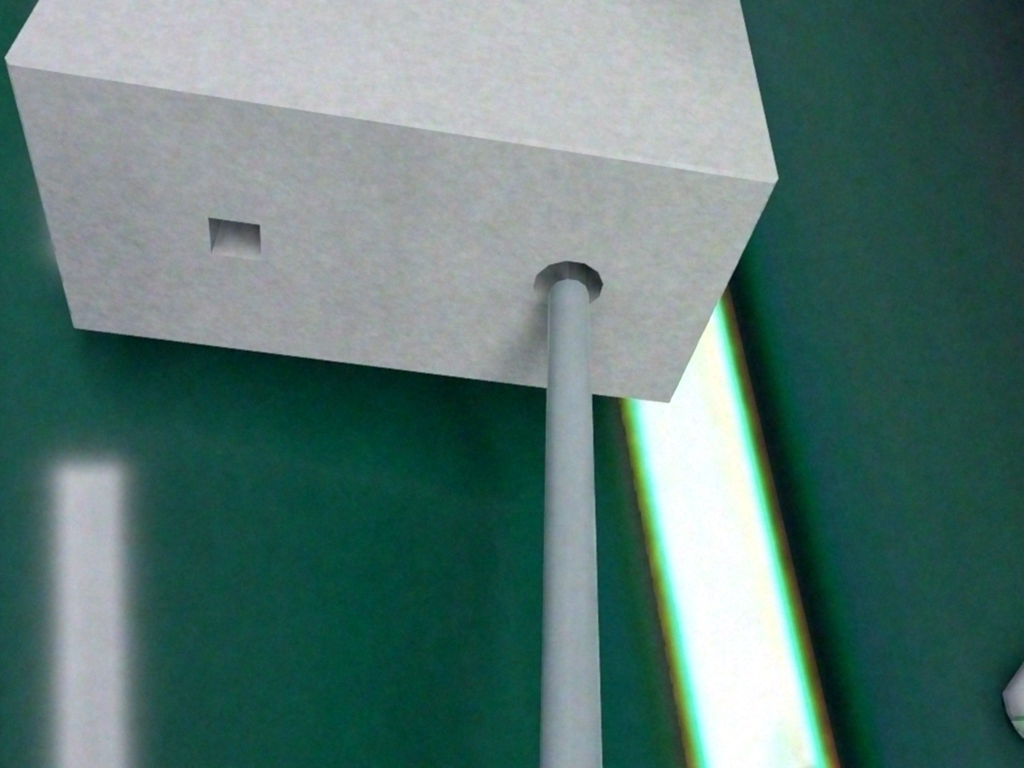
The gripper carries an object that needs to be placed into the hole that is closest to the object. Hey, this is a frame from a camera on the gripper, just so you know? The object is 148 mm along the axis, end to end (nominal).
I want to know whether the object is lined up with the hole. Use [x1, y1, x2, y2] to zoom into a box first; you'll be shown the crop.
[450, 170, 700, 420]
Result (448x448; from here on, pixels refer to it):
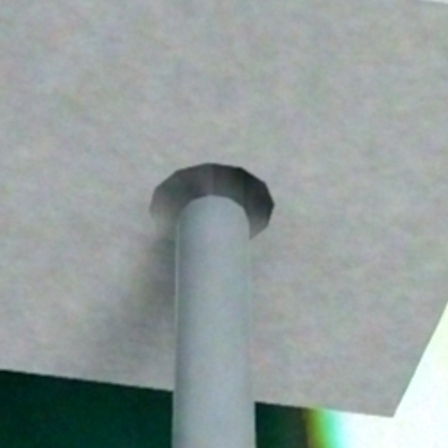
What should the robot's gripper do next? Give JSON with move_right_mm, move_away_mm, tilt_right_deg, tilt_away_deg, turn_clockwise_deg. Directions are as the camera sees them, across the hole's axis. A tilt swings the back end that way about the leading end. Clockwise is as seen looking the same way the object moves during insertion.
{"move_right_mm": -0.1, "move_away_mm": -0.1, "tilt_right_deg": 0, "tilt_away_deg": 8, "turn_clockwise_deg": 0}
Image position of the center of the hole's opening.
[211, 207]
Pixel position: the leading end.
[212, 224]
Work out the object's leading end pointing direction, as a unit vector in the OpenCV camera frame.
[0.04, -0.69, 0.73]
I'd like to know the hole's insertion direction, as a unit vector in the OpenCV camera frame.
[0.03, -0.78, 0.63]
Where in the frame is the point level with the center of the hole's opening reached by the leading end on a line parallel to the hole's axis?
[212, 208]
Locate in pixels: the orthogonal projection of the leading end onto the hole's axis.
[211, 223]
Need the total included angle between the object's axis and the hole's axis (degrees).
8
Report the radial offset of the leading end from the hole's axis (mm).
0.1
